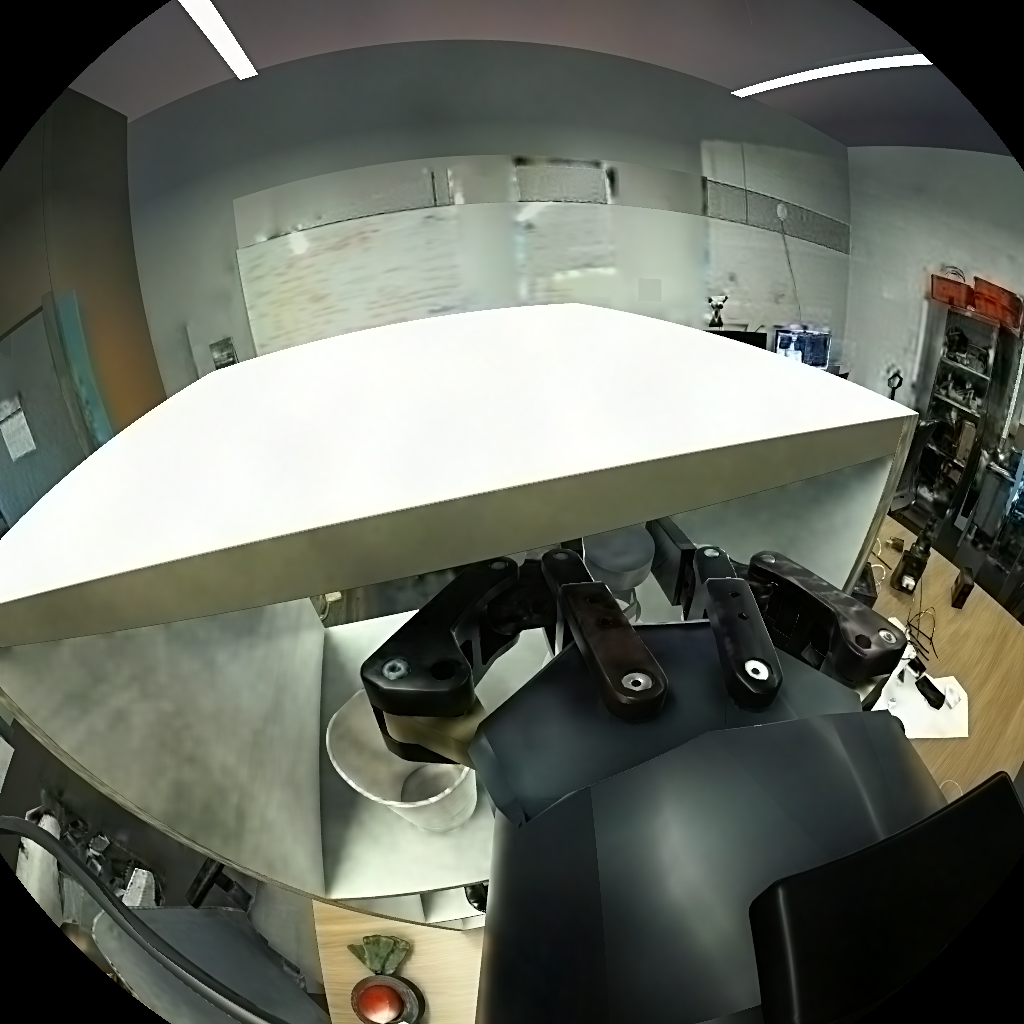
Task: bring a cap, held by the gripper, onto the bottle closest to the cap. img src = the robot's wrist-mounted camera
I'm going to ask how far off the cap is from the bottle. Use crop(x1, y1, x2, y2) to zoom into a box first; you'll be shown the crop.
crop(520, 470, 680, 630)
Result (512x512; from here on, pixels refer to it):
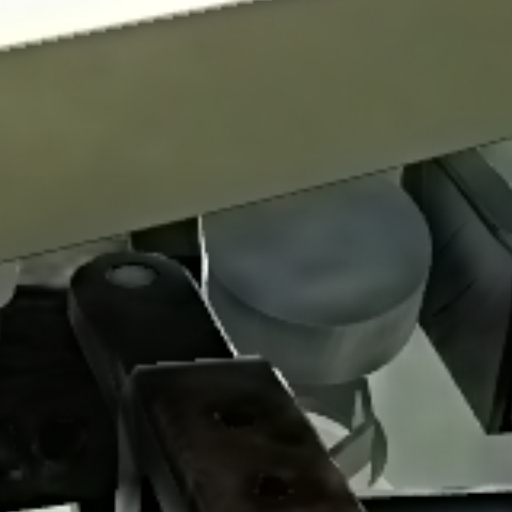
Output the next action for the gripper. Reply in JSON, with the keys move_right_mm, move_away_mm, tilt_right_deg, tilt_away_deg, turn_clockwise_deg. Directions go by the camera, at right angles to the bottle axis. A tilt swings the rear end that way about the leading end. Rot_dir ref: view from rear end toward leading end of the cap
{"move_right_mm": -0.2, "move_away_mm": 4.5, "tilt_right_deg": -3, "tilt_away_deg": 10, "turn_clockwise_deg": 0}
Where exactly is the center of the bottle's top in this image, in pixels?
[294, 402]
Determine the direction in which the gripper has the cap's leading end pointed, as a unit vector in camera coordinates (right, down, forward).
[0.07, 0.73, 0.68]
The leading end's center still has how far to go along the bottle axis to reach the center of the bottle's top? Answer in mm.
22.4 mm
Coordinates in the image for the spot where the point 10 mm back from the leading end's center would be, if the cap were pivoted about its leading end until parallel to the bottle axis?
[312, 229]
